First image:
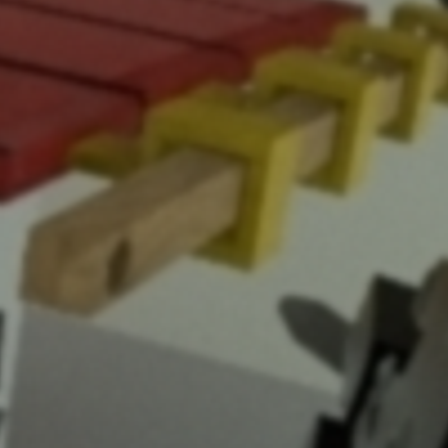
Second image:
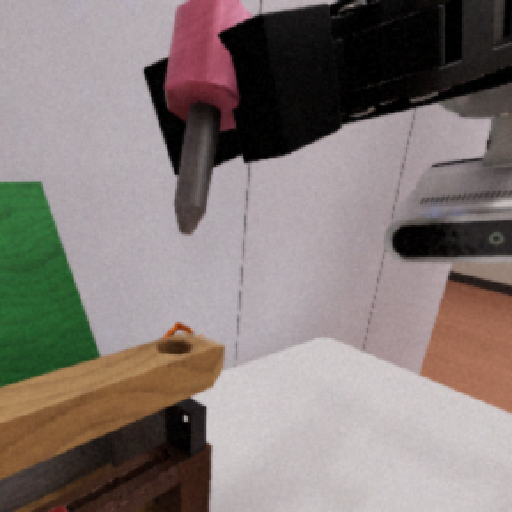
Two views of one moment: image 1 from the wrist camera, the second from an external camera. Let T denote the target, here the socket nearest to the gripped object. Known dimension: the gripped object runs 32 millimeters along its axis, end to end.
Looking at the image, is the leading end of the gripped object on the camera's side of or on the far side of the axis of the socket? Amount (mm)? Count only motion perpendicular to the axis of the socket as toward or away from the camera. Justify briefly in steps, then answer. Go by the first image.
The first image: leading end at (282, 302), socket at (118, 267)
The second image: leading end at (185, 233), socket at (174, 347)
Let g be the gap along the axis, d the offset away from the first image's camera, and s the offset downward in the first image
s ≈ -0.9 mm
In the first image it looks 18.2 mm out along the axis: 0.94 g + 0.34 d = 18.2
In the second image it looks 2.0 mm across the axis (right is positive): -0.95 d - 0.32 s = 2.0
Solving: g = 20.0 mm, d = -1.8 mm
Answer: 1.8 mm to the camera's side

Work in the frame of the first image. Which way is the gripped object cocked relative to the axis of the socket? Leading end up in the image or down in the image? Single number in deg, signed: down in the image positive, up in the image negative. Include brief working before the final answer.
Leading end at (282, 302)
10 mm back along its center line: (347, 350)
If it were straight, that would be at (369, 325)
The difference has a component of 29.8 px down in the image
At about 9.36 px/mm, that's 29.8 / 9.36 = 3.2 mm
Its tail end leans asin(3.2 / 10) = 19° that way, so its leading end points up in the image
Answer: -19

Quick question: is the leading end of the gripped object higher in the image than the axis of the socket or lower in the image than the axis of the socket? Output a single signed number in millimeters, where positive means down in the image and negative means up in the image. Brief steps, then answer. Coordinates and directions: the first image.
Leading end at (282, 302), socket at (118, 267)
Gap along the axis ≈ 20.0 mm
Pushed straight in, it lands at (115, 258)
Its miss has a component of 8.0 px up in the image
Scale that way ≈ 8.86 px/mm
Offset = 8.0 / 8.86 = 0.9 mm
Answer: -0.9

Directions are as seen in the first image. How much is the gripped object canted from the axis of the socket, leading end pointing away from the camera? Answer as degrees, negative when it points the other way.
18

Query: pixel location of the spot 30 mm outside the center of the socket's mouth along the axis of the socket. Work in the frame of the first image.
(369, 334)

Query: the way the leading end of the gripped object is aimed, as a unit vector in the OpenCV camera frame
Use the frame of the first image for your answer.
[-0.72, -0.54, 0.43]

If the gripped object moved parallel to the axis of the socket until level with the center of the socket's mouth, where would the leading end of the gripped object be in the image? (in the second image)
(185, 347)

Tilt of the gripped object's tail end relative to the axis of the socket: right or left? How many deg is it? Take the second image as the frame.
10 degrees right

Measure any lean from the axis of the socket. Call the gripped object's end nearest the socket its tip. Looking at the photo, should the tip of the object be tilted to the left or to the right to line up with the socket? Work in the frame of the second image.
To the right.
